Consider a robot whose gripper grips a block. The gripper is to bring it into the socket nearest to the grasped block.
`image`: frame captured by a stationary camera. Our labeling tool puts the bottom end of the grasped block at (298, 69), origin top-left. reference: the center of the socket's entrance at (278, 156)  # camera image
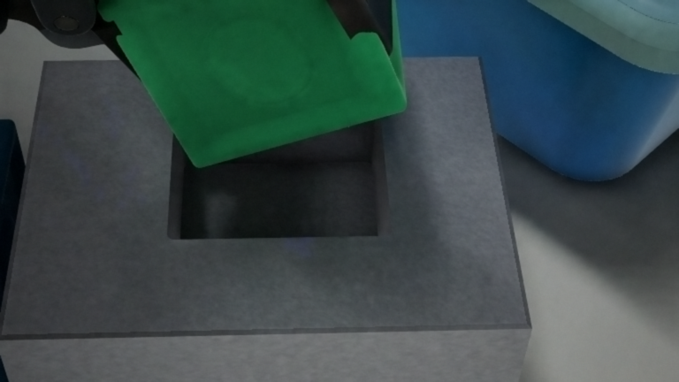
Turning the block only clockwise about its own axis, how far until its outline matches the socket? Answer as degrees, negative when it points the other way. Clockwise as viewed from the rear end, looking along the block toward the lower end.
0
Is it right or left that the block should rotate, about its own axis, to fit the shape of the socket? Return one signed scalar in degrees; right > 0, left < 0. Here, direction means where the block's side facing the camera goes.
0
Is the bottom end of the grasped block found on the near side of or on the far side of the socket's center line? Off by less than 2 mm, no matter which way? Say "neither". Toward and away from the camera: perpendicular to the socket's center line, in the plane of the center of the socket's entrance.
far side
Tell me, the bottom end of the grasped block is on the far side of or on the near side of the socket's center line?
far side
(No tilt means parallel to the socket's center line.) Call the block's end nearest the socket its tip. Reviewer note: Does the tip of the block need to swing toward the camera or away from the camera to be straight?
The tip needs to swing 2° away from the camera.
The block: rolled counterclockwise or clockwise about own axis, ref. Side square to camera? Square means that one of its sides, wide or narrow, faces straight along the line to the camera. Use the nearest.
clockwise
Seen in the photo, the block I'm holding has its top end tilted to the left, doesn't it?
Yes
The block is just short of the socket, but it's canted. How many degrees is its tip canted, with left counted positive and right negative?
-21°
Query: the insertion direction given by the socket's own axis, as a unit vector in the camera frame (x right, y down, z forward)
[-0.03, 0.66, 0.75]
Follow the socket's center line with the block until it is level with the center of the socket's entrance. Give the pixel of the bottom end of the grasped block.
(298, 123)
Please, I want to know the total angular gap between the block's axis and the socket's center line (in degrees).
21
